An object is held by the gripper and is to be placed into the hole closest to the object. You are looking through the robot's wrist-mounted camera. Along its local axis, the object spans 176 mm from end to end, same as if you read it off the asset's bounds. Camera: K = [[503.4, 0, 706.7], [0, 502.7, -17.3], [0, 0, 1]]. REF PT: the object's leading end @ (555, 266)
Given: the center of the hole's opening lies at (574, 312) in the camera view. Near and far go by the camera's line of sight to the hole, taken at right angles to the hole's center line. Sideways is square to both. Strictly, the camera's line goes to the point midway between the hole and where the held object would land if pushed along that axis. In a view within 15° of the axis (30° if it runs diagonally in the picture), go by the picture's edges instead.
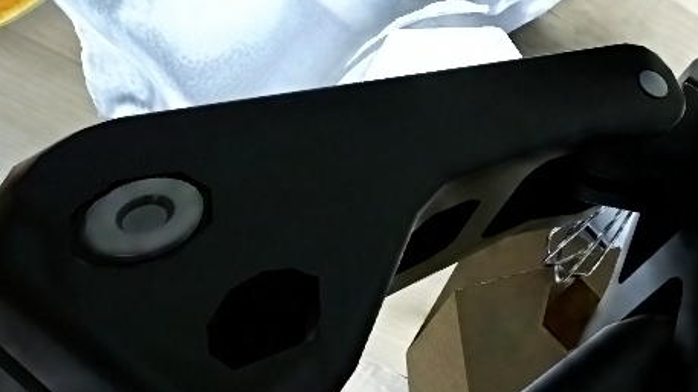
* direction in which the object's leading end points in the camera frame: [-0.58, 0.69, 0.44]
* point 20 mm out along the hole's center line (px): (603, 283)
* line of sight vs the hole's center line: 32.5°
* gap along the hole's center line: 0.47 cm
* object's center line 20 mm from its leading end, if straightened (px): (583, 236)
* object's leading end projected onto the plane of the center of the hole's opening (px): (549, 273)
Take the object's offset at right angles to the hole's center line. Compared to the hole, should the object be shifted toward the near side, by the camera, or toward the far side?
Toward the near side, 1.4 mm.
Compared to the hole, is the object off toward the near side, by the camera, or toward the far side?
Toward the far side, 1.4 mm.
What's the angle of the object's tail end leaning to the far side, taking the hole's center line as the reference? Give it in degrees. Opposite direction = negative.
-1.0
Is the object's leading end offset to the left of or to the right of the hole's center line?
left
